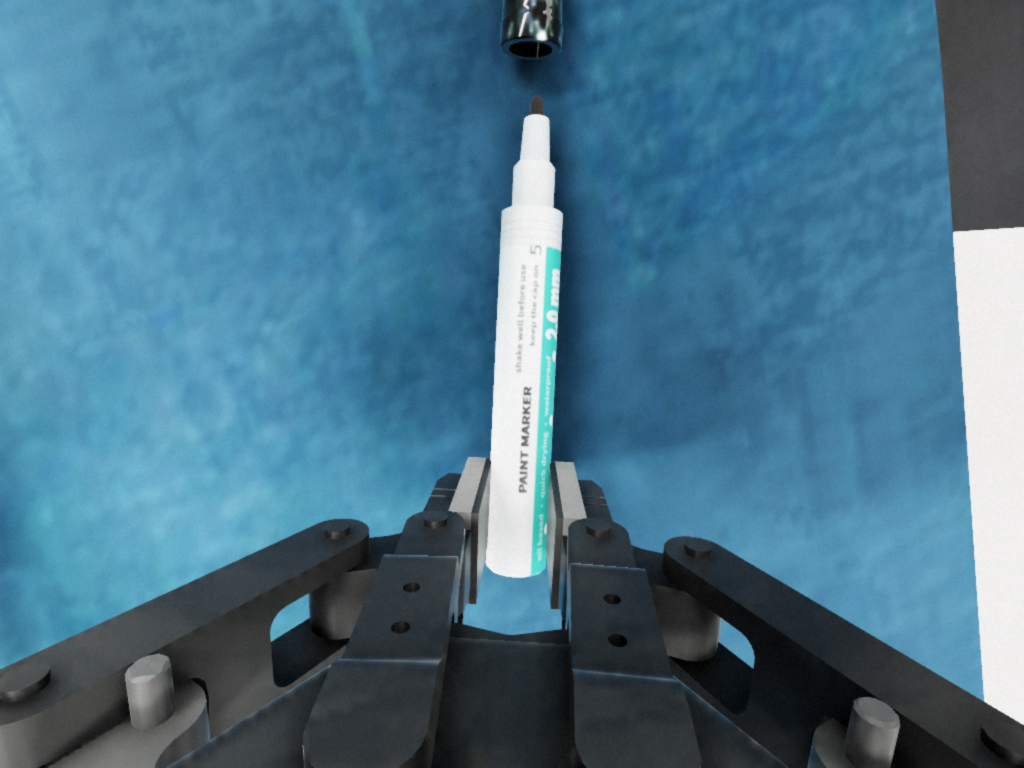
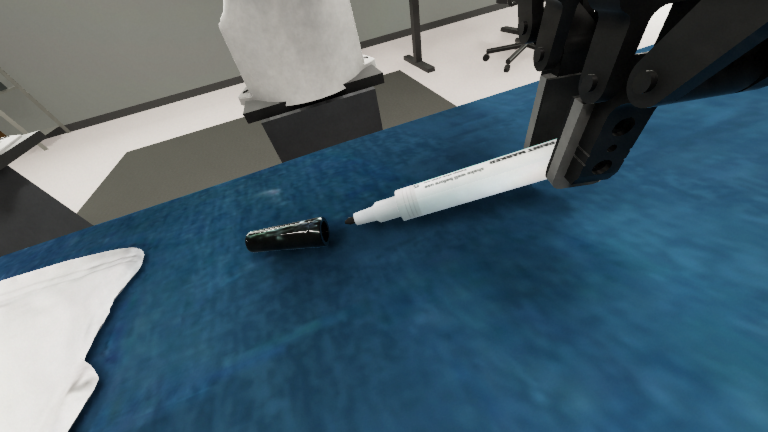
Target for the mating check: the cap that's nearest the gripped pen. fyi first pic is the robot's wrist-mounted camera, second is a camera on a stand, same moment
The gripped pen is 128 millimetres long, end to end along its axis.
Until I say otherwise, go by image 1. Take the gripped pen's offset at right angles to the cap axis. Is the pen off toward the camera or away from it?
toward
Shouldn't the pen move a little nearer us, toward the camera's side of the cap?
No
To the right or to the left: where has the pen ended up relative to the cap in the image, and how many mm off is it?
To the right, 2.5 mm
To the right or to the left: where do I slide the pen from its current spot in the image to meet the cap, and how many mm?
To the left, 2.5 mm
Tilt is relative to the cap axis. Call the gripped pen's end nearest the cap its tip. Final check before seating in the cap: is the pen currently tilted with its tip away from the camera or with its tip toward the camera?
It is tilted with its tip 11° away from the camera.
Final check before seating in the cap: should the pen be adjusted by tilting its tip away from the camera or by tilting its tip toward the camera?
It should be adjusted by tilting its tip 11° toward the camera.
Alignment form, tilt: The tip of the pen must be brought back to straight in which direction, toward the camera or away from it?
The tip must be brought back 11° toward the camera.
